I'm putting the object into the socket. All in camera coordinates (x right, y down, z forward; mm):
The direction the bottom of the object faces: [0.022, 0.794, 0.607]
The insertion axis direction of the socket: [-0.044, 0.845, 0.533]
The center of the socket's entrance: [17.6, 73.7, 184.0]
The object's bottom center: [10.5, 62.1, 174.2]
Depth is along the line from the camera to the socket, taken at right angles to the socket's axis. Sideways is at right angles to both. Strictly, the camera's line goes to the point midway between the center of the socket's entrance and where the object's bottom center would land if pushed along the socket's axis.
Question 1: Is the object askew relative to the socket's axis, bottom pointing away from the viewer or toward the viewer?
away
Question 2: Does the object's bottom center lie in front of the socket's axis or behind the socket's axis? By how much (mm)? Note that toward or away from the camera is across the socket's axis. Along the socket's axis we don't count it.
in front, 3.5 mm
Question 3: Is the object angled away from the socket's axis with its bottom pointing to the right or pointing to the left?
right
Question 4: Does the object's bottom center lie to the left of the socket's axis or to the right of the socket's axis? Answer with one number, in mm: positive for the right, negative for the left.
-7.2
